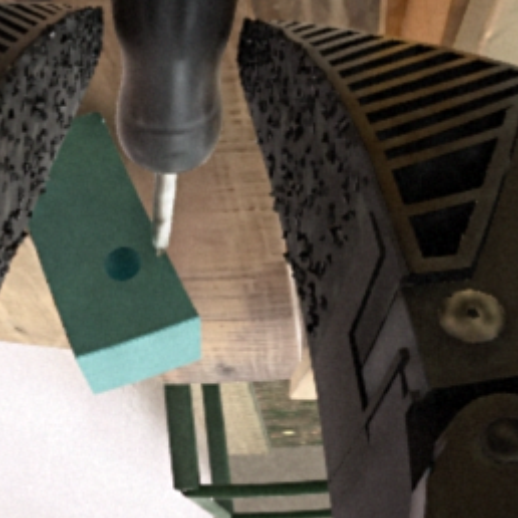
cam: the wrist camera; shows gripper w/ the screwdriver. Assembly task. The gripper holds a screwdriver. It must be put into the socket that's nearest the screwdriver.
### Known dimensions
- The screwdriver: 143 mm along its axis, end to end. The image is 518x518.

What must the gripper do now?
Tilt the screwdriver's rear end 5° to the left and 2° further from the camera, pivoting on its leading end. Shift the screwdriver 9.0 mm to the left. Then guide it straight in.
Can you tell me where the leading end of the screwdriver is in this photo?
[159, 254]
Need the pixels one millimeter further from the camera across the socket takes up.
3.4
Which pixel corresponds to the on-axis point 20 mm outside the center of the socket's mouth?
[114, 227]
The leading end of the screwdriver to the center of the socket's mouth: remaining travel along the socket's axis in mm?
0.8 mm
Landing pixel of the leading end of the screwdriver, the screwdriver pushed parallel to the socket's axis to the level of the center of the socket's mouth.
[159, 256]
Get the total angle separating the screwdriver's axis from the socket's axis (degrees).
5°
